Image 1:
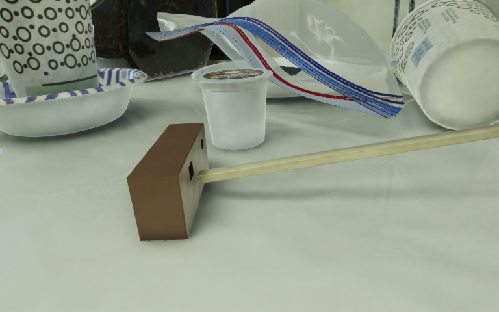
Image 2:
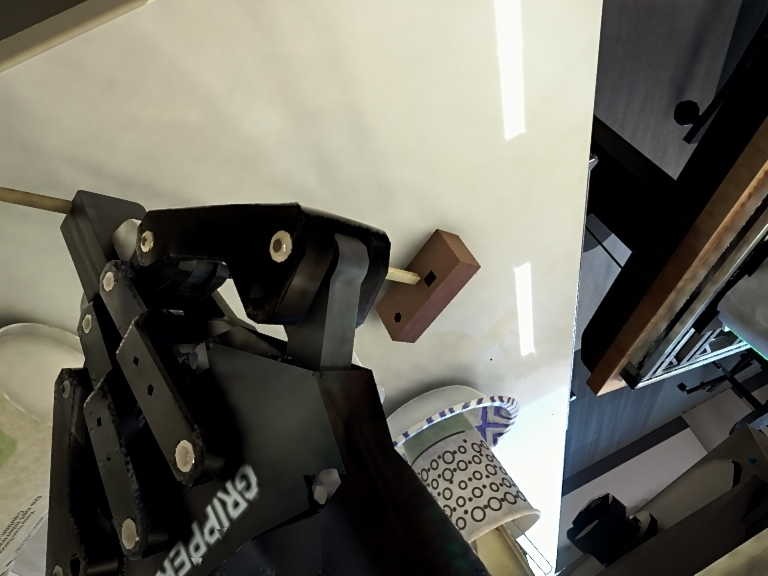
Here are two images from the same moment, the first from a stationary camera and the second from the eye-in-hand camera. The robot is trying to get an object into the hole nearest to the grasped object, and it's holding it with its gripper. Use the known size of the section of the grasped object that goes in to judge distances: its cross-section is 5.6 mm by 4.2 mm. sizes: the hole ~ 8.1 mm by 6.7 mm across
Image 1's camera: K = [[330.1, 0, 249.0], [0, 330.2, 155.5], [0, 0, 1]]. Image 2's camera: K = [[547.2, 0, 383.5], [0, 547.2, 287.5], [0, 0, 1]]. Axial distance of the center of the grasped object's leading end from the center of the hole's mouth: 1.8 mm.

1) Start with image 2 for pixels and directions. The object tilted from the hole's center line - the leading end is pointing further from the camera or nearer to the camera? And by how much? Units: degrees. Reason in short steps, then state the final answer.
If it were straight, the object would be seen about 46° from end-on
It's seen about 34° from end-on
Its back end leans 46 - 34 = 12° nearer to the camera, so its leading end points further from the camera
Answer: Further, 12 degrees
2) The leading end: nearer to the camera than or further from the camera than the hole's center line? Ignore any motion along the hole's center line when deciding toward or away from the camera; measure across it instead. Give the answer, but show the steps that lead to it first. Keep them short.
Image 2: leading end at (415, 278), hole at (429, 278)
Image 1: leading end at (199, 177), hole at (191, 170)
Let g be the gap along the axis, d the offset away from image 2's camera, and s the offset downward in image 2
s ≈ 2.0 mm
In image 2 it looks 8.2 mm out along the axis: 0.7 g + 0.71 d = 8.2
In image 1 it looks 3.7 mm out along the axis: 0.98 g + 0.18 d + 0.1 s = 3.7
Solving: g = 1.8 mm, d = 9.8 mm
Answer: Further
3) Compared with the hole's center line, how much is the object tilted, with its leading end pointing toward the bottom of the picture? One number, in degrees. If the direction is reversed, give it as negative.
0
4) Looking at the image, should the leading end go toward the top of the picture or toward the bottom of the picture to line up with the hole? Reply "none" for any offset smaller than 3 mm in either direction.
none
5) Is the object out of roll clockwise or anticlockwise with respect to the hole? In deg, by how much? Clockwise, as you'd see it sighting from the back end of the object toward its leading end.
Unclear from this view: probably between 2 degrees clockwise and 31 degrees anticlockwise. A closer look or another angle would help.
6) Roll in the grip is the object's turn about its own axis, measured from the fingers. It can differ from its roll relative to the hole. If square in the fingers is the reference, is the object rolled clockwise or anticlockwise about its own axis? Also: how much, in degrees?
Can't tell exactly from this view: somewhere between 22 degrees clockwise and 11 degrees anticlockwise. I'd look again from closer, or from another side.
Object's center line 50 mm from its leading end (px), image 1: (308, 160)
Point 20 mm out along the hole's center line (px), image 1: (237, 168)
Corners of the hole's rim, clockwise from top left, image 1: (191, 159), (193, 173), (190, 181), (188, 167)
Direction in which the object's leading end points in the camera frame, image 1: [-0.97, 0.16, 0.20]
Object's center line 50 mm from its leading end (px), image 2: (361, 267)
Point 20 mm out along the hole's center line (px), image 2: (404, 273)
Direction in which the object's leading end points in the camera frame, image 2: [0.60, 0.10, 0.80]
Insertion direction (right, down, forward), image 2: [0.74, 0.14, 0.66]
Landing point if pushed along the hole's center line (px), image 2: (417, 279)
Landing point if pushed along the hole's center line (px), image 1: (195, 177)
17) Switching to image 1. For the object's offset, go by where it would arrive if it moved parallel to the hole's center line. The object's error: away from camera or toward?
Away from the camera.
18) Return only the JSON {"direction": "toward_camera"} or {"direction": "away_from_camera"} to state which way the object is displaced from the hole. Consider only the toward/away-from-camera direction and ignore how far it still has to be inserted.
{"direction": "away_from_camera"}
